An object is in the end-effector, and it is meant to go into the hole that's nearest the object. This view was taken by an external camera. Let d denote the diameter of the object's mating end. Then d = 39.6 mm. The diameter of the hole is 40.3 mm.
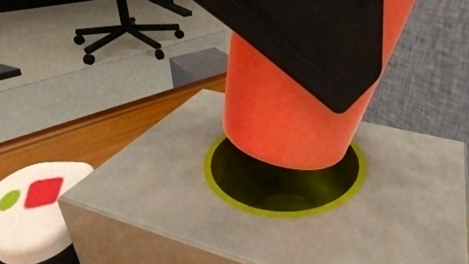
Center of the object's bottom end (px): (282, 142)
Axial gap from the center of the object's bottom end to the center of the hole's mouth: 0.004 m
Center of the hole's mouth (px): (284, 158)
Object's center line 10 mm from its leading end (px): (291, 108)
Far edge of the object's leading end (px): (281, 120)
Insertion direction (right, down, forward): [-0.03, 0.87, 0.49]
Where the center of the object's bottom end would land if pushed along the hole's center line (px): (282, 154)
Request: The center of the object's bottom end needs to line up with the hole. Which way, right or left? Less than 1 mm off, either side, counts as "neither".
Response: neither
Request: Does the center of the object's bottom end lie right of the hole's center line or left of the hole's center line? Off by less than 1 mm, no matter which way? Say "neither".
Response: neither
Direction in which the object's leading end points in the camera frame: [-0.24, 0.92, 0.31]
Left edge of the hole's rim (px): (210, 156)
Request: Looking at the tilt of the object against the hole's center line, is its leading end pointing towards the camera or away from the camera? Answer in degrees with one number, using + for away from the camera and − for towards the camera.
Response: -10
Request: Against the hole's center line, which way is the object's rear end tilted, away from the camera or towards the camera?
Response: Away
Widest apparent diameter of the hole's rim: 148 px
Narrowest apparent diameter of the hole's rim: 91 px
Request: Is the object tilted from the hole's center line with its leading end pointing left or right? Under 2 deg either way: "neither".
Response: Left
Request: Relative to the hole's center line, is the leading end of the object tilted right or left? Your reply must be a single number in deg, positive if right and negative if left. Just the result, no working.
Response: -12
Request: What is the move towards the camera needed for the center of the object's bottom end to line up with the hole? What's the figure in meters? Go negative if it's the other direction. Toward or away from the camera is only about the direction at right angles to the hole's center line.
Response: 0.002
